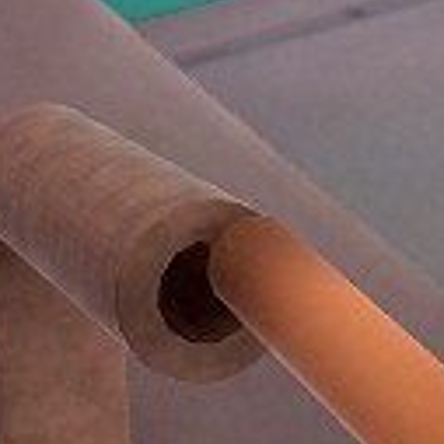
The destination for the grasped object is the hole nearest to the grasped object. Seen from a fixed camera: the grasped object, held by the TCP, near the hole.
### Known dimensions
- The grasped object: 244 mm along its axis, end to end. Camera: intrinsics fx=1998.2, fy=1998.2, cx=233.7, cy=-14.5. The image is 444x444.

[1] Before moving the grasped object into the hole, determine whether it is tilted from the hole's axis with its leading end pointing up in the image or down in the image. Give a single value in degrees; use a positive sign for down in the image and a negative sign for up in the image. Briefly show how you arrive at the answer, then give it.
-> Leading end at (245, 254)
20 mm back along its center line: (370, 374)
If it were straight, that would be at (357, 323)
The difference has a component of 53.8 px down in the image
At about 15.23 px/mm, that's 53.8 / 15.23 = 3.5 mm
Its back end leans asin(3.5 / 20) = 10° that way, so its leading end points up in the image
=> -10
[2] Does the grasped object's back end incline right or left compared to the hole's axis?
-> right
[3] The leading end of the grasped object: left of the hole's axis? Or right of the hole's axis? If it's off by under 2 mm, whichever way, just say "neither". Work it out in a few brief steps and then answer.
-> Leading end at (245, 254), hole at (208, 292)
Gap along the axis ≈ 1.3 mm
Pushed straight in, it lands at (239, 250)
Its miss has a component of 31.5 px right
Scale that way ≈ 12.8 px/mm
Offset = 31.5 / 12.8 = 2.5 mm
=> right
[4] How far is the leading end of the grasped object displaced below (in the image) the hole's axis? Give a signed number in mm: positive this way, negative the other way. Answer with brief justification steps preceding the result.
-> Leading end at (245, 254), hole at (208, 292)
Gap along the axis ≈ 1.3 mm
Pushed straight in, it lands at (239, 250)
Its miss has a component of 38.2 px up in the image
Scale that way ≈ 13.32 px/mm
Offset = 38.2 / 13.32 = 2.9 mm
=> -2.9
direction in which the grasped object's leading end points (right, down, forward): [-0.40, -0.27, 0.88]
